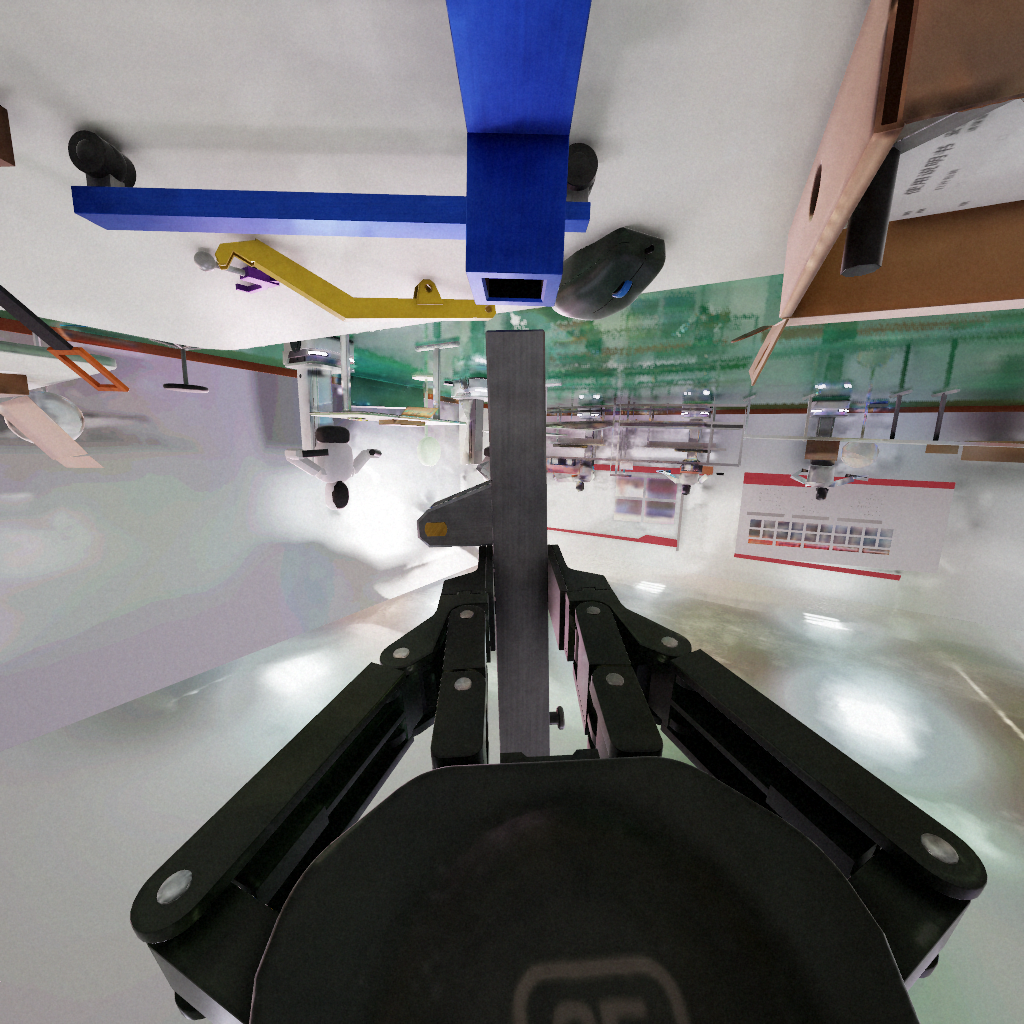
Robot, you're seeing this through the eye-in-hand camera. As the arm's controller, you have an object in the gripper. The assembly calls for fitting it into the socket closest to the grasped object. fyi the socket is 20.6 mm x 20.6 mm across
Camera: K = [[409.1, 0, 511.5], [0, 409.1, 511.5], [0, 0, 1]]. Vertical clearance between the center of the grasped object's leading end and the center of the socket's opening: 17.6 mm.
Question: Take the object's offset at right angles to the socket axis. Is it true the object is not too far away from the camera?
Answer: Yes
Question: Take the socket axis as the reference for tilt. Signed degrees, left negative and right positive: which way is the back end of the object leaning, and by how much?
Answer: +3°
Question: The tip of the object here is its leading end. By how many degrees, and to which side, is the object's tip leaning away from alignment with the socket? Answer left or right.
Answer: 3 degrees, left
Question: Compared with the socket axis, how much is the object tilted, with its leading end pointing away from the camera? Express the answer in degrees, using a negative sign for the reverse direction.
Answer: 0
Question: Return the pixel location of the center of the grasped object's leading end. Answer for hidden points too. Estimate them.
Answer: (514, 336)
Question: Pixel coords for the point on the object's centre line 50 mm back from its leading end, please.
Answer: (517, 476)
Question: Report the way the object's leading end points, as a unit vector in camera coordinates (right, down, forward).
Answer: [-0.03, -0.98, -0.17]
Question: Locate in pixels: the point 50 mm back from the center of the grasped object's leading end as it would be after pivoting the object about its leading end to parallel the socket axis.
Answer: (509, 476)
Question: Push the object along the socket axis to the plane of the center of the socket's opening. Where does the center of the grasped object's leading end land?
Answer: (515, 283)
